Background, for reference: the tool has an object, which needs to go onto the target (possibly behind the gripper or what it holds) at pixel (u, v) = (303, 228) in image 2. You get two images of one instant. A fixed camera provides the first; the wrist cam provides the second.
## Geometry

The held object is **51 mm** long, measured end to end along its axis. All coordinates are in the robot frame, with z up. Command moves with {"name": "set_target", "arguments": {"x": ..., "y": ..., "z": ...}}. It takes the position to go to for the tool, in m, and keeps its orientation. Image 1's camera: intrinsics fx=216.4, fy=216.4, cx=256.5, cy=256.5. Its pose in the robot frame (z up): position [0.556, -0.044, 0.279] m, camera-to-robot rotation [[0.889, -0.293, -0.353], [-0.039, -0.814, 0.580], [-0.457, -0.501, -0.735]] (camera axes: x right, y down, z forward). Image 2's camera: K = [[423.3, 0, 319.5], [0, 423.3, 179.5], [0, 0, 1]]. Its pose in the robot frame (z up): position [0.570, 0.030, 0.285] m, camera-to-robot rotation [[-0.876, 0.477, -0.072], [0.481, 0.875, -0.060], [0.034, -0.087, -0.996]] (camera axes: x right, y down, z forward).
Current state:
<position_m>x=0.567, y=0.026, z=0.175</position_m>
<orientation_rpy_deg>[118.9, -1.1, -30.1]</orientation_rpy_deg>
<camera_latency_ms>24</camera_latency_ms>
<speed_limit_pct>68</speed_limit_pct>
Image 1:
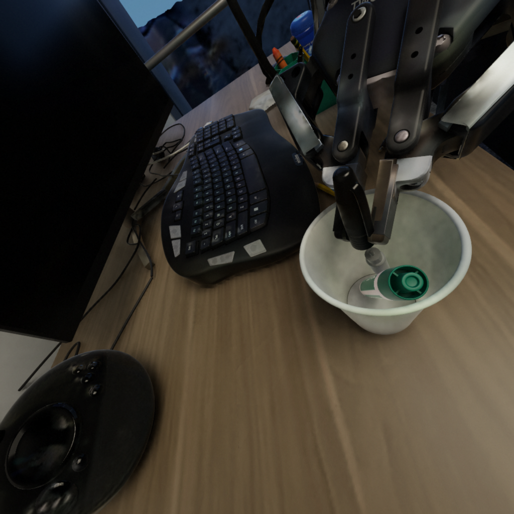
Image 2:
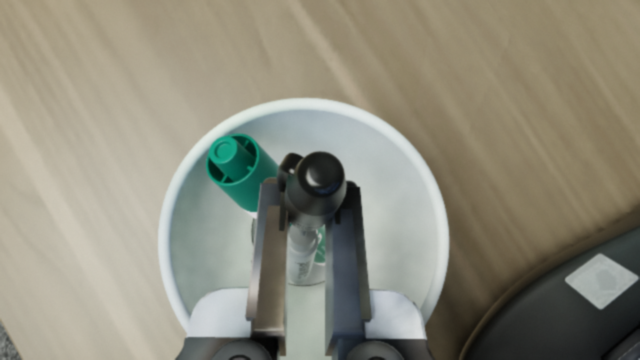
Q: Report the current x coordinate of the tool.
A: 0.567

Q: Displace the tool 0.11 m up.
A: {"name": "set_target", "arguments": {"x": 0.567, "y": 0.026, "z": 0.285}}
